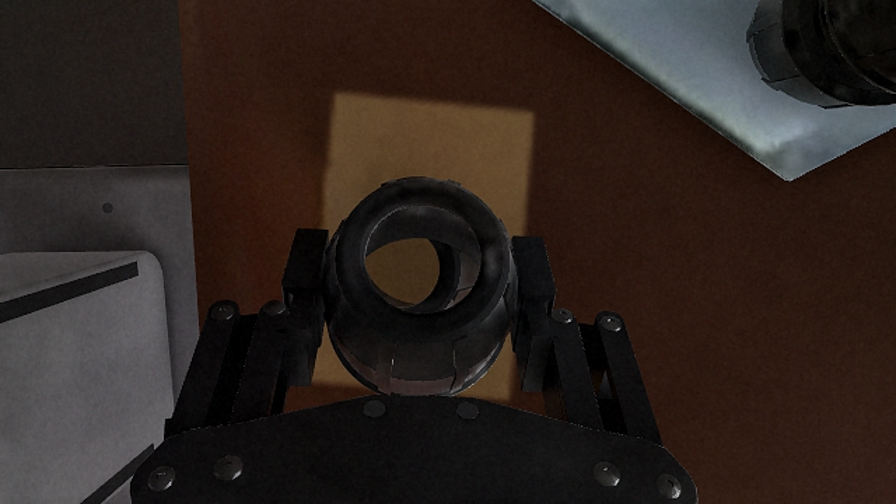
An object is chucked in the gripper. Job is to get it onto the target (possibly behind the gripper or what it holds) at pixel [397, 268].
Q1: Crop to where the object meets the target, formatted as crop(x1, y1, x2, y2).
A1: crop(240, 124, 620, 504)
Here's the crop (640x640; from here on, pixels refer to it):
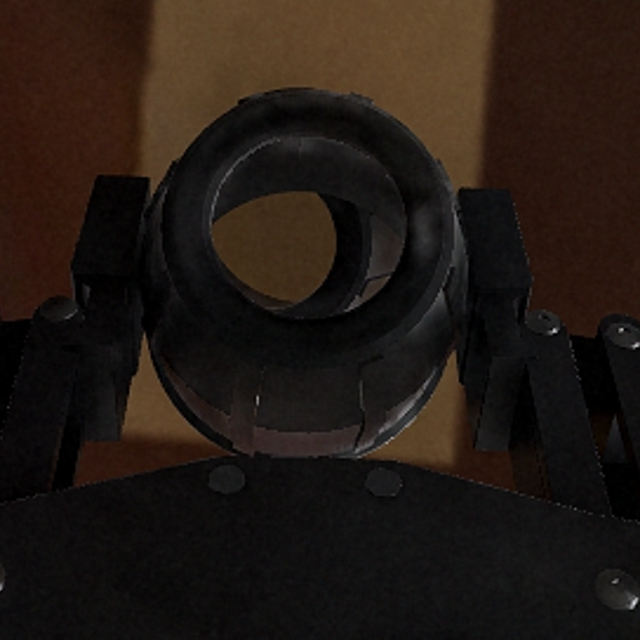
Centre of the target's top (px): [265, 242]
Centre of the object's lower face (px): [300, 314]
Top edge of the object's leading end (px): [297, 171]
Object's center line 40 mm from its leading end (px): [307, 235]
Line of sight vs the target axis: 13 degrees
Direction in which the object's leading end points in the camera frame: [-0.06, 0.32, 0.95]
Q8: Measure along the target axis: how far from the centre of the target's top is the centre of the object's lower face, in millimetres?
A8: Can't tell exactly when looking along the axis: probably 0 to 20 mm. A side view would help.
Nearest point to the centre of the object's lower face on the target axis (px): [252, 255]
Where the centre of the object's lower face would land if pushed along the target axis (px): [310, 297]
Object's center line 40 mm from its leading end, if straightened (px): [258, 390]
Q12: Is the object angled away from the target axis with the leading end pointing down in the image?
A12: Yes
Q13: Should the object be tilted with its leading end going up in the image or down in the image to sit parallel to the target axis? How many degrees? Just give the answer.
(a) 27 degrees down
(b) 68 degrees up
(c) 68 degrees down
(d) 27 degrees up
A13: d
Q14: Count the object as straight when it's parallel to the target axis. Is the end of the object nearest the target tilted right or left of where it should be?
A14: left
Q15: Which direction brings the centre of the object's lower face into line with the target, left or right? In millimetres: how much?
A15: Left, 7 mm
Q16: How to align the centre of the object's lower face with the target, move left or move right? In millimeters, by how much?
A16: Left, 7 mm
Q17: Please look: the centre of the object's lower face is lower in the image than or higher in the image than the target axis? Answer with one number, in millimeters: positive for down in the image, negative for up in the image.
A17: +9
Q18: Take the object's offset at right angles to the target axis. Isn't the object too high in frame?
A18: No
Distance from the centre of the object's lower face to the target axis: 12 mm
